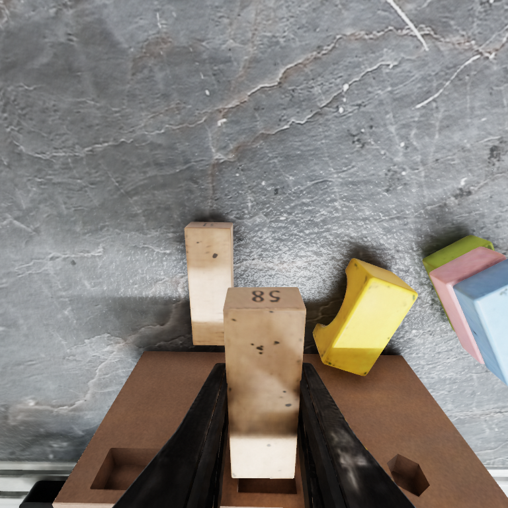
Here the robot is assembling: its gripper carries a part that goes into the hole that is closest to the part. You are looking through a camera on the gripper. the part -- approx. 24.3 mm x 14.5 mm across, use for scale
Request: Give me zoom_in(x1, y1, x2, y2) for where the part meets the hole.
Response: zoom_in(130, 208, 430, 508)
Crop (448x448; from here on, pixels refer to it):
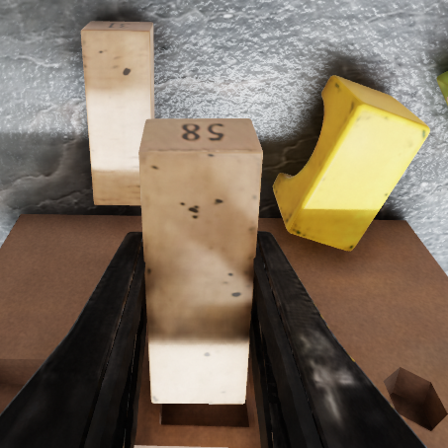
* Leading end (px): (197, 374)
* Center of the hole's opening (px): (206, 392)
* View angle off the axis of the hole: 30 degrees
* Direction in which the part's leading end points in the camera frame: [0.00, 0.94, 0.33]
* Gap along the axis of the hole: 9.9 mm
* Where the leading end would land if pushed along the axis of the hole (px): (196, 398)

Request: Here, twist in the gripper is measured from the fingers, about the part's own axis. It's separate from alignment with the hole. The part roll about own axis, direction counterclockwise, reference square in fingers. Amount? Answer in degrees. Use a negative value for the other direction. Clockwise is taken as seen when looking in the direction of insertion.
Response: 1

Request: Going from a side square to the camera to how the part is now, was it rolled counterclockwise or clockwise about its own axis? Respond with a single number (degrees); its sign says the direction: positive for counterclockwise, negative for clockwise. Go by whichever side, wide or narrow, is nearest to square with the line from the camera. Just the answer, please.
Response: 2

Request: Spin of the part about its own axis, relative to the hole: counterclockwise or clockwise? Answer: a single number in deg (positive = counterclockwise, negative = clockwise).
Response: 1

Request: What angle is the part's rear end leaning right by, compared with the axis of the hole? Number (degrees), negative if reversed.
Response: -1

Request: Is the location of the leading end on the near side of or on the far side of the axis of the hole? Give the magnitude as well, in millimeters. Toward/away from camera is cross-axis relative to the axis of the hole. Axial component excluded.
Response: 1.7 mm to the near side

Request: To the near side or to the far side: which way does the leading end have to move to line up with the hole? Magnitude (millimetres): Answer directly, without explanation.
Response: 1.7 mm to the far side
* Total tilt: 1 degree
